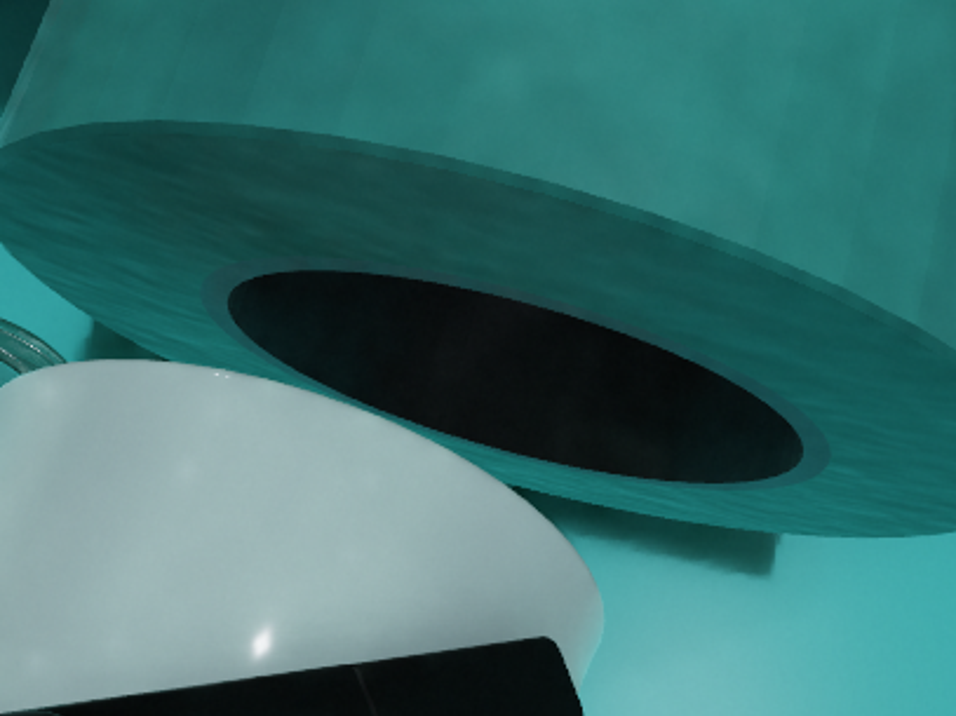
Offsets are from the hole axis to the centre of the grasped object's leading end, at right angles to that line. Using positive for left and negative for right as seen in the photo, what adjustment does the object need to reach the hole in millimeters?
-22.8 mm

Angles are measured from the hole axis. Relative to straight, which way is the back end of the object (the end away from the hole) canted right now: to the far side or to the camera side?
Camera side

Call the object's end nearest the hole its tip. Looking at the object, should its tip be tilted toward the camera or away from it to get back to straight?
toward

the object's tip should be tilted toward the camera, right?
yes

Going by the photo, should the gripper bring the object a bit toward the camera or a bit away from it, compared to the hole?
A bit away from the camera, 9.1 mm.
